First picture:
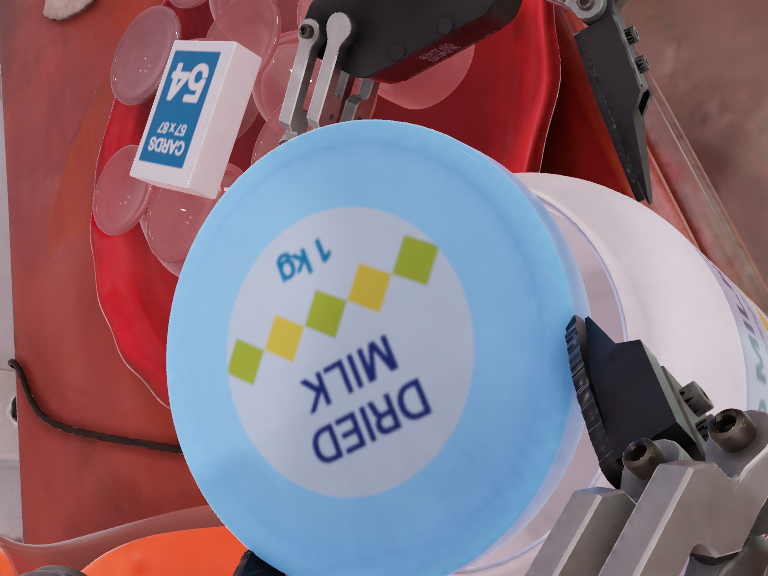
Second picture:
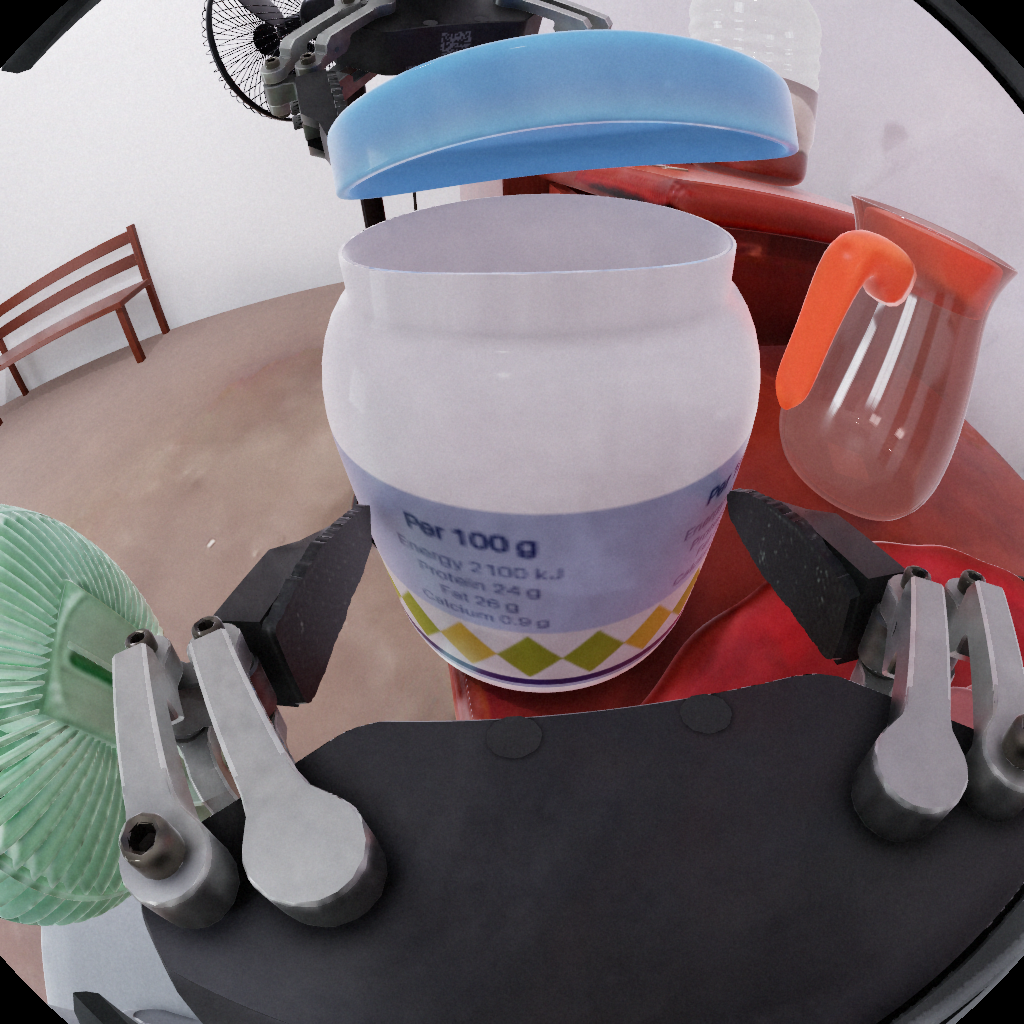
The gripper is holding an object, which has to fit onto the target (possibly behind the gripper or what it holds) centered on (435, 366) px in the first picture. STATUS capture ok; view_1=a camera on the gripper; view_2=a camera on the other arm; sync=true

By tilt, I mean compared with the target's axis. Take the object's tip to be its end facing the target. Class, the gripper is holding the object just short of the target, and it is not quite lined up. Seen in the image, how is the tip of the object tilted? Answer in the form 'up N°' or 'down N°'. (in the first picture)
up 6°

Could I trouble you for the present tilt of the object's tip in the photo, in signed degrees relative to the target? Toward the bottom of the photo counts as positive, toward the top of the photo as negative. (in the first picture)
-6°

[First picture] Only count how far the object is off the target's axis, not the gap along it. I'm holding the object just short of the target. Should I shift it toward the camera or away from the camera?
I should shift it toward the camera.

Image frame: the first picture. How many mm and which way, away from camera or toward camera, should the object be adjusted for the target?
9.0 mm toward the camera.

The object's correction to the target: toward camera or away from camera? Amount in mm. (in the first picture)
Toward camera, 9.0 mm.

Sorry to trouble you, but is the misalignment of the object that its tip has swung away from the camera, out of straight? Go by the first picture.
Yes
